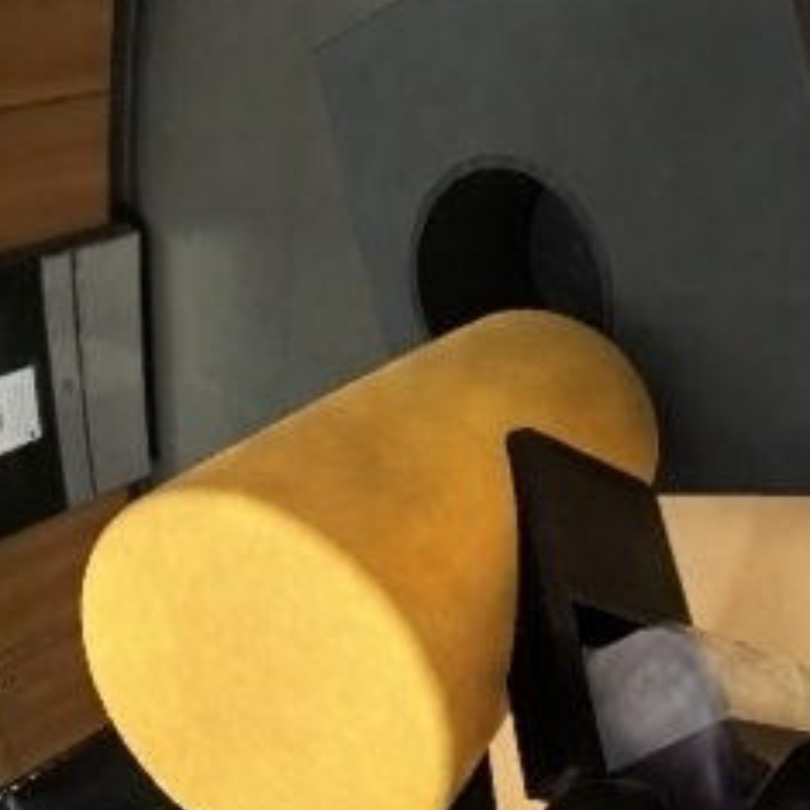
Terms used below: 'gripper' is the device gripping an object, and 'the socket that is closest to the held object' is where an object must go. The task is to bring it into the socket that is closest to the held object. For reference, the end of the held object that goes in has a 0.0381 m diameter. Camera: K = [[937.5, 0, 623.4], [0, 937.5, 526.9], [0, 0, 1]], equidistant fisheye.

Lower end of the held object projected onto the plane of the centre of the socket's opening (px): [568, 417]
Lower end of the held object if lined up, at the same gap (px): [465, 302]
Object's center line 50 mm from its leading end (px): [377, 579]

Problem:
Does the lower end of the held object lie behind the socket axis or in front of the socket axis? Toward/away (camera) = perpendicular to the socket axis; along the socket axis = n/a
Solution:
In front

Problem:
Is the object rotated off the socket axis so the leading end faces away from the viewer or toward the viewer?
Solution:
Away

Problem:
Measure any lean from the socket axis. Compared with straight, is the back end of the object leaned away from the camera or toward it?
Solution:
Toward the camera
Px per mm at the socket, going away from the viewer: 4.6
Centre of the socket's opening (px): [501, 290]
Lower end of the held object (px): [534, 434]
